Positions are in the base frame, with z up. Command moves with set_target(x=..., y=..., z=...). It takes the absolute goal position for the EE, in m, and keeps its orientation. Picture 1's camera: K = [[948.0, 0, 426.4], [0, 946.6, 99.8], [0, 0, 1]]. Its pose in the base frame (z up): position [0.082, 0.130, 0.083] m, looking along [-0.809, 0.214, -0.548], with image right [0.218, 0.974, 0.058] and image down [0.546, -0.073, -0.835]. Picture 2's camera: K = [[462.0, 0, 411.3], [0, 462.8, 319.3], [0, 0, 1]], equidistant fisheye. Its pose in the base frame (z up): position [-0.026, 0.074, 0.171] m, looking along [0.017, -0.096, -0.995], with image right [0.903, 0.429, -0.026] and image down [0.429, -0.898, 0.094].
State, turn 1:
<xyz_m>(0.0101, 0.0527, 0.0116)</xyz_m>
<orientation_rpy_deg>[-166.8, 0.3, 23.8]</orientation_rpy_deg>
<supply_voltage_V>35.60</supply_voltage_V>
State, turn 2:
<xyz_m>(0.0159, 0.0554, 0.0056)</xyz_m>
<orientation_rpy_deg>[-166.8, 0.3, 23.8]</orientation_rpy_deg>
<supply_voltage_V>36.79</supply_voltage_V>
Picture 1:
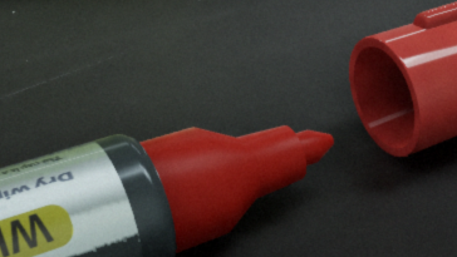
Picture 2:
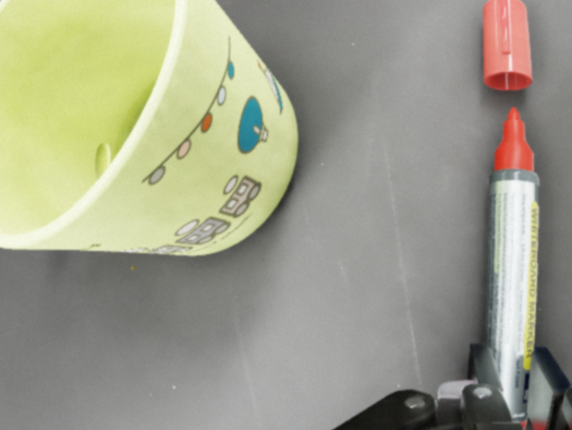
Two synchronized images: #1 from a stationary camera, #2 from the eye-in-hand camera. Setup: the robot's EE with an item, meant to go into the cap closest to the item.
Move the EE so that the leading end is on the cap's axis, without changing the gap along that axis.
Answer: set_target(x=0.0139, y=0.0545, z=0.0077)

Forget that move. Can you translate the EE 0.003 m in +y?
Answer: set_target(x=0.0159, y=0.0584, z=0.0056)

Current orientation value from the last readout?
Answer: [-166.8, 0.3, 23.8]
